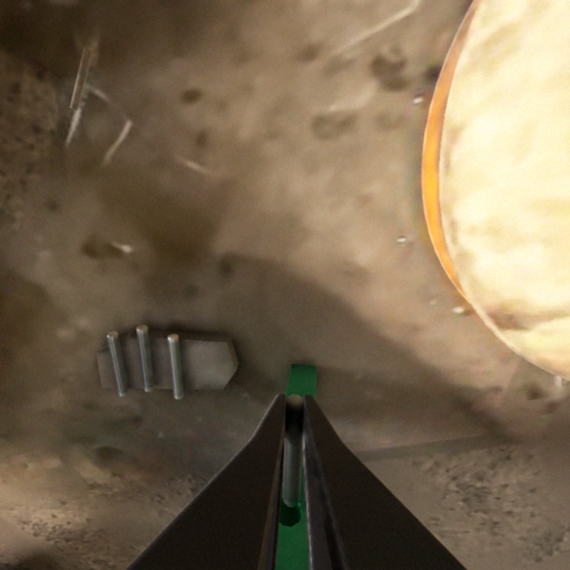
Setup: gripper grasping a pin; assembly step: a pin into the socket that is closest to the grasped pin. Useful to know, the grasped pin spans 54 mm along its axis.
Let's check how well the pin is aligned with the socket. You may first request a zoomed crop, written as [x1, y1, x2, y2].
[220, 430, 350, 560]
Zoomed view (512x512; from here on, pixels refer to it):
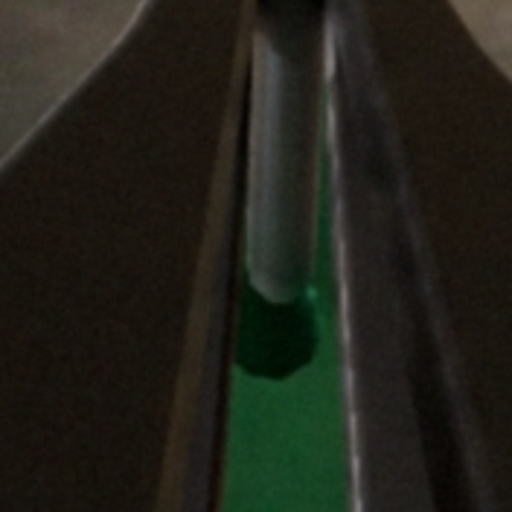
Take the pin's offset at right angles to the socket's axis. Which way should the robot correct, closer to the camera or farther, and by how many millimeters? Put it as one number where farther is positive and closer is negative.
-3.1 mm
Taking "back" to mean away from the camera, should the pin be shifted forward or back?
forward
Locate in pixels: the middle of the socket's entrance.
(270, 319)
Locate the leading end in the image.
(280, 275)
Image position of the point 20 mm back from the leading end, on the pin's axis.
(285, 144)
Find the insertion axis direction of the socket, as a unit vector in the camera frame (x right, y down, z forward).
[-0.03, 0.95, 0.32]
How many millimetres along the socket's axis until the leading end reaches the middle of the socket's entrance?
2.3 mm
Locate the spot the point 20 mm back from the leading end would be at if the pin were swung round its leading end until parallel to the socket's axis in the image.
(286, 141)
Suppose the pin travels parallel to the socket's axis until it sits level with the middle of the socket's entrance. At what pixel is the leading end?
(279, 289)
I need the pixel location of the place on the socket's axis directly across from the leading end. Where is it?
(270, 304)
